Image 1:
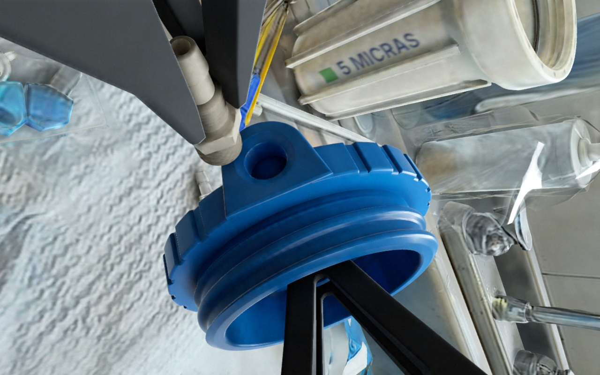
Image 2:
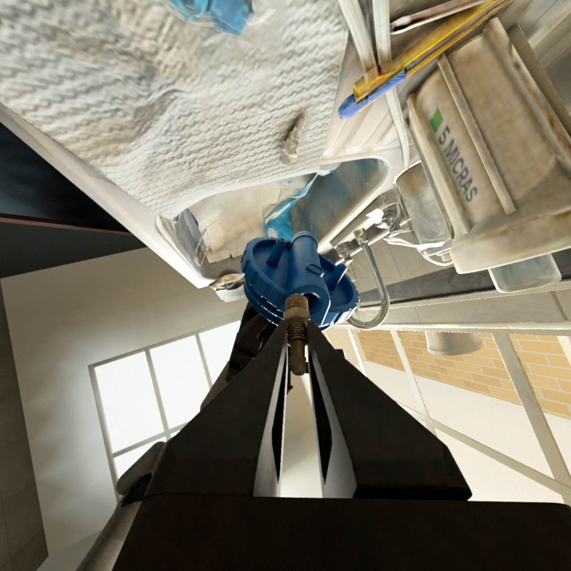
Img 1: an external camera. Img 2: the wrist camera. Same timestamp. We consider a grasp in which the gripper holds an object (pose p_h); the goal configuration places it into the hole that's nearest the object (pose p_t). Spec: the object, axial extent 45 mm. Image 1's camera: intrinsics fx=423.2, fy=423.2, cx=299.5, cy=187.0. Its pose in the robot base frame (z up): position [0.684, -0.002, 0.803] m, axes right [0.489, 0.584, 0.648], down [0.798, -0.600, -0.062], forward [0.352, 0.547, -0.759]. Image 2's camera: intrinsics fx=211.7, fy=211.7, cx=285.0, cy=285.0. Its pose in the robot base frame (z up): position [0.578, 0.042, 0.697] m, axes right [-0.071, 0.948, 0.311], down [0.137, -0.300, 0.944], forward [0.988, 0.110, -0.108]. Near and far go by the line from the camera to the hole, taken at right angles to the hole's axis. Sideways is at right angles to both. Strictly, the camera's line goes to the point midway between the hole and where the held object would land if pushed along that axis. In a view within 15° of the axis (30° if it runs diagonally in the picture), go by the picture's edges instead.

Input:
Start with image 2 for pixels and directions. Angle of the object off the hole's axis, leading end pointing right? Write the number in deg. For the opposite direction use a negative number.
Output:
0
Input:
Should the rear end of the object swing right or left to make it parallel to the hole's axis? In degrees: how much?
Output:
0 deg
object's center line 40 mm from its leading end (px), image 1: [186, 61]
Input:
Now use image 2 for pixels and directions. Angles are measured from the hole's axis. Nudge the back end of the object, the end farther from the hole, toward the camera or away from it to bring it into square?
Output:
Toward the camera
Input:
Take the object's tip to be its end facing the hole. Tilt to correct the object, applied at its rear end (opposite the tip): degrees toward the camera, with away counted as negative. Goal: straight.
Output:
13°
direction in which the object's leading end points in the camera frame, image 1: [0.00, 0.34, 0.94]
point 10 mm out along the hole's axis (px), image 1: [255, 138]
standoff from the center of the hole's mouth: 8.1 mm
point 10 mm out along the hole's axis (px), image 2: [309, 313]
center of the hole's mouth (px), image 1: [264, 156]
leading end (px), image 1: [219, 145]
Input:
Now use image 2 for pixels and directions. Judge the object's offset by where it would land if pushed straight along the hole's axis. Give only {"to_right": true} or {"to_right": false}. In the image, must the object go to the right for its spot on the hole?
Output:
{"to_right": true}
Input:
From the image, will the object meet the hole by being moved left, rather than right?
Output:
No
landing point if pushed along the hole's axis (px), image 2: [296, 293]
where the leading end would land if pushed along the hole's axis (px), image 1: [228, 160]
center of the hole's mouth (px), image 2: [308, 303]
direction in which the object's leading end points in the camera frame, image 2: [0.02, -0.70, 0.71]
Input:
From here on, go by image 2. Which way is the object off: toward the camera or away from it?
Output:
Toward the camera, 8.5 mm.
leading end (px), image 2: [296, 300]
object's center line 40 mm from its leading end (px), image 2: [298, 364]
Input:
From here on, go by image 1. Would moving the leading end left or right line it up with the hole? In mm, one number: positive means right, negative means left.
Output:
10.2
